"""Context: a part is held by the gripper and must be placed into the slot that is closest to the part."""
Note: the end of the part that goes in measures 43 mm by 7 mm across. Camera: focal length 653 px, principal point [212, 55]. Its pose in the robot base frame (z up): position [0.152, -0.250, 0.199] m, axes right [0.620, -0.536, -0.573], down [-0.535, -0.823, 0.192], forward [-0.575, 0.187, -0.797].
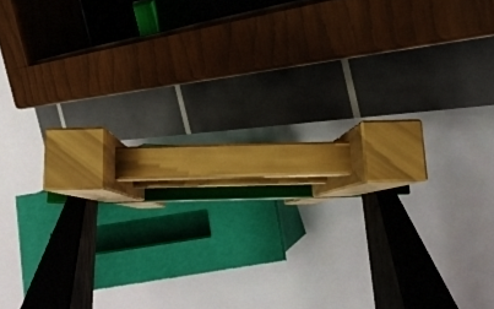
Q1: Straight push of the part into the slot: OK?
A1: Not yet. Swing the part's rear end 2.7° toward the bottom of the picture, pivoting on its leading end. Turn it 7.1° anticlockwise, as seen from its rear end. Shift the part 25.6 mm to the left and 11.7 mm toward the bottom of the picture. Then guide it straight in.
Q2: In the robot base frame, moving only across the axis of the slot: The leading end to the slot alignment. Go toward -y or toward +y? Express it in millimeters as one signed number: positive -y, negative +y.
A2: -3.9
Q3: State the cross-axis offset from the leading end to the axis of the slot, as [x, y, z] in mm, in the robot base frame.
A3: [-20.9, 3.9, 18.6]
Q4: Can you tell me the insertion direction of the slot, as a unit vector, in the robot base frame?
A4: [-0.66, 0.01, -0.75]
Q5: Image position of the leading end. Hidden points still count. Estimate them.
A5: [224, 191]
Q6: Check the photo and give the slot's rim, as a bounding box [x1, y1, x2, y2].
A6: [50, 208, 211, 261]
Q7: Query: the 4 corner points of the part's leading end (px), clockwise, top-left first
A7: [137, 179], [310, 174], [312, 203], [137, 208]
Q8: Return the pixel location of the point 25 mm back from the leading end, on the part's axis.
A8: [225, 185]
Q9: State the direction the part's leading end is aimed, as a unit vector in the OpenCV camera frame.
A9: [0.01, 0.25, 0.97]
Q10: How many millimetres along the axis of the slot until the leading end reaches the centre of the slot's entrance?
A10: Unclear when looking along the axis: about 4 to 24 mm. A look from the side would settle it.
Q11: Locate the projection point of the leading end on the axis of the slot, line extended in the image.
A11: [118, 240]
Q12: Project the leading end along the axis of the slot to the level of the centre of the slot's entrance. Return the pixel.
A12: [223, 191]
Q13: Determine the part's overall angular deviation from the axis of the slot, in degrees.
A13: 2.7
